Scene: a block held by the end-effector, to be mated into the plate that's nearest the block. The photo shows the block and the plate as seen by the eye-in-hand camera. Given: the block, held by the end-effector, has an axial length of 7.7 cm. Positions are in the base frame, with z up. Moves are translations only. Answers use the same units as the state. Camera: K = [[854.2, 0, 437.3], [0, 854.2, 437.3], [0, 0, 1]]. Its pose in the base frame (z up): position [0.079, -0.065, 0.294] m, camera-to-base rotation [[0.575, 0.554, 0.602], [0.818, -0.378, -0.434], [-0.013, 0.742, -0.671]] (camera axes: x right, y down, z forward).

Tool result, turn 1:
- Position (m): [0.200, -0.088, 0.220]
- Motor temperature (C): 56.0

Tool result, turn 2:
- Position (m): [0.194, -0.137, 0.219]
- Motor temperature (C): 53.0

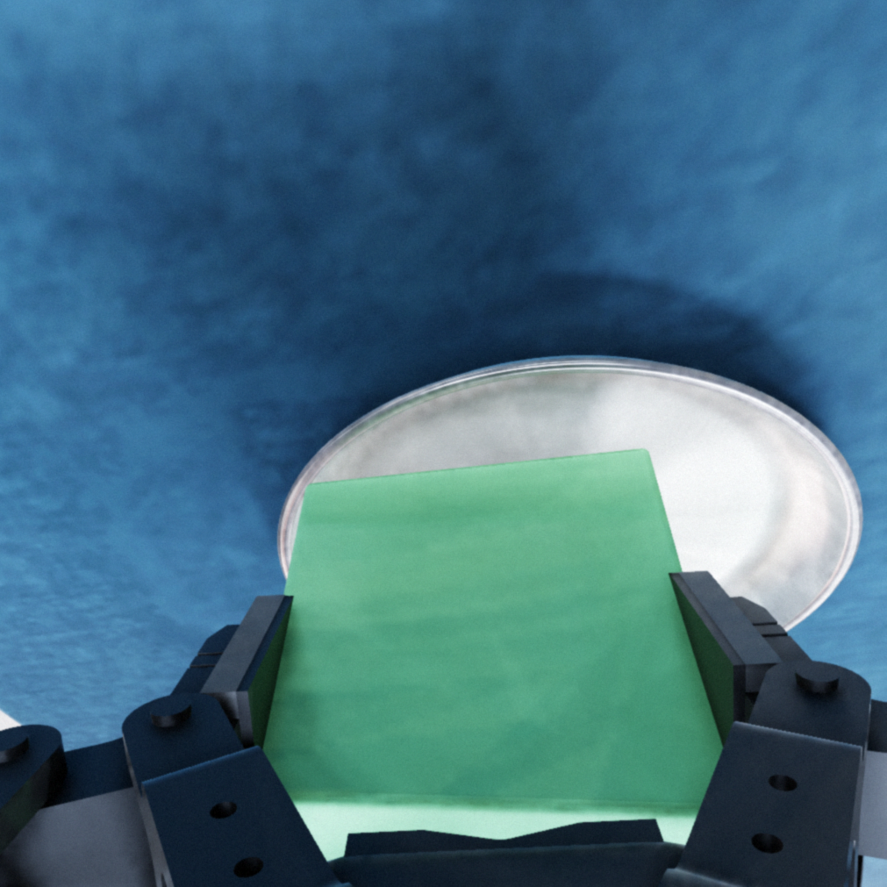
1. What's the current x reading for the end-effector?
0.194 m

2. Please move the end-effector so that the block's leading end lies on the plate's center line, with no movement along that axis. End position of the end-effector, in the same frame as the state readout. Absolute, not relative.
[0.219, -0.130, 0.219]

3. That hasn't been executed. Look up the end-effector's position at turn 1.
[0.200, -0.088, 0.220]
